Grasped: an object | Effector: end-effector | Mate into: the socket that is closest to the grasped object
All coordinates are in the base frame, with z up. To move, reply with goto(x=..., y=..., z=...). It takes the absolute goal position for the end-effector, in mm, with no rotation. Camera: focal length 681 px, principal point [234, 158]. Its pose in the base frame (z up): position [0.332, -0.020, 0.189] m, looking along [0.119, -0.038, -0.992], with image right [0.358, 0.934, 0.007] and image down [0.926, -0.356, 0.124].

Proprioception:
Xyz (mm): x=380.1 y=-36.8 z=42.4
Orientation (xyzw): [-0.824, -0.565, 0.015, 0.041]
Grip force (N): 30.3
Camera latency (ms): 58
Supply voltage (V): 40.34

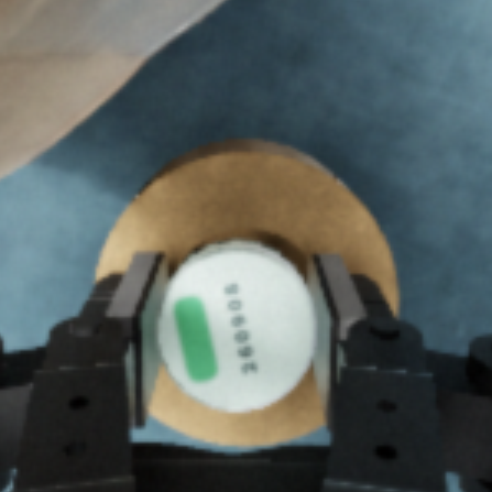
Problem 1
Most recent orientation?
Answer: [-0.824, -0.565, 0.015, 0.041]

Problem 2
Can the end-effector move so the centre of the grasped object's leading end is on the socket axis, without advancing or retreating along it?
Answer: goto(x=381.1, y=-34.8, z=42.4)

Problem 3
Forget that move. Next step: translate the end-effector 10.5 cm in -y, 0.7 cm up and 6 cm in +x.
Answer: goto(x=440.1, y=-141.8, z=49.4)
